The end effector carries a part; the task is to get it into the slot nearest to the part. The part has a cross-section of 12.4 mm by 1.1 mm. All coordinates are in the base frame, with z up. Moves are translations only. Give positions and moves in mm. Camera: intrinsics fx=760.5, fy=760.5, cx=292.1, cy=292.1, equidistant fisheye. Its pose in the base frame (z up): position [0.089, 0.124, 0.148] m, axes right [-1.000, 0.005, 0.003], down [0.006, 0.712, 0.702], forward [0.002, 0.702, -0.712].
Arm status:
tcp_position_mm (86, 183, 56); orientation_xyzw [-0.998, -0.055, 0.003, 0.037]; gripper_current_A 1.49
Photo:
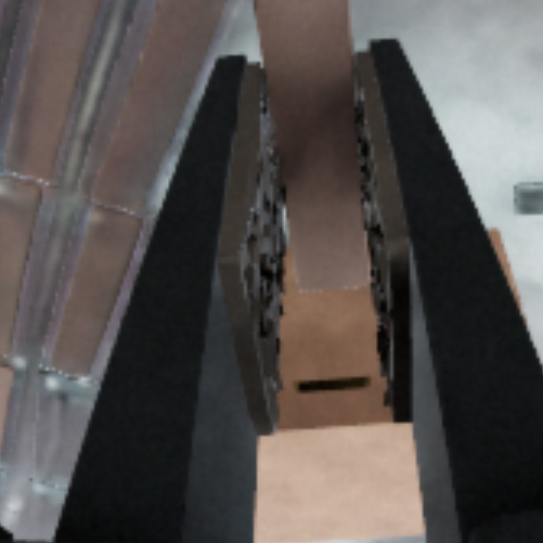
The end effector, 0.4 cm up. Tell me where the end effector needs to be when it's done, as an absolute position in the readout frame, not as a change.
(86, 183, 60)

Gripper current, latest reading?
1.49 A
